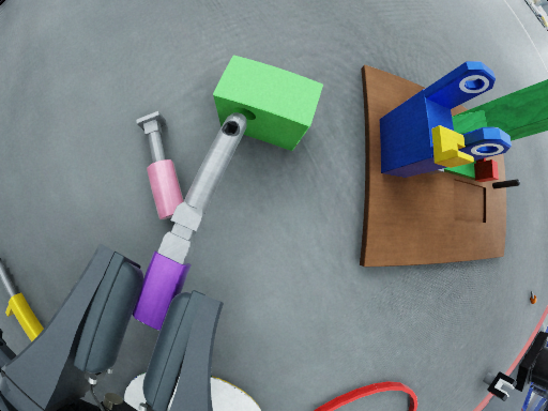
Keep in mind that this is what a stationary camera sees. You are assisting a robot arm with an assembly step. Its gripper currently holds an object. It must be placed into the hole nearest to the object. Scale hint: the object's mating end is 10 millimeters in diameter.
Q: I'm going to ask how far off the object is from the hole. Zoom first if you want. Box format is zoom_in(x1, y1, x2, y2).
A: zoom_in(190, 100, 300, 210)
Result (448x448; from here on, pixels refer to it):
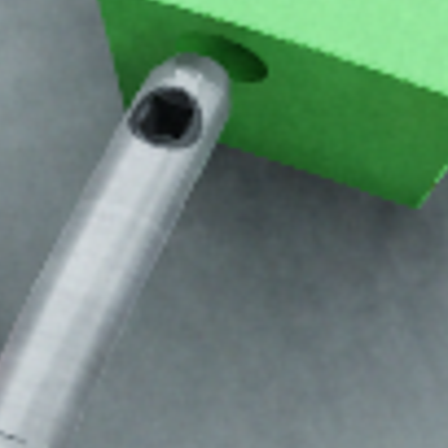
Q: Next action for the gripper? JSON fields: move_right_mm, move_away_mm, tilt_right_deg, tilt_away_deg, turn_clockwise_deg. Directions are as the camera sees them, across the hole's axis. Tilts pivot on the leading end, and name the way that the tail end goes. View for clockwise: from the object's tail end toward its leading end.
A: {"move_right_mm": 1.3, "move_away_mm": -1.2, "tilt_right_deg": 5, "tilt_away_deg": 8, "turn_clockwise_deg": 0}
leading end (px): [202, 70]
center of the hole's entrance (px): [220, 58]
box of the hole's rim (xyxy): [174, 32, 267, 82]
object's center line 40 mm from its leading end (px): [39, 390]
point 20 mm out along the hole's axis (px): [155, 218]
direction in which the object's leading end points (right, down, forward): [0.35, -0.90, 0.24]
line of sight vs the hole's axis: 66 degrees
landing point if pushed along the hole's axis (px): [208, 57]
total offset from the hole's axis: 2 mm
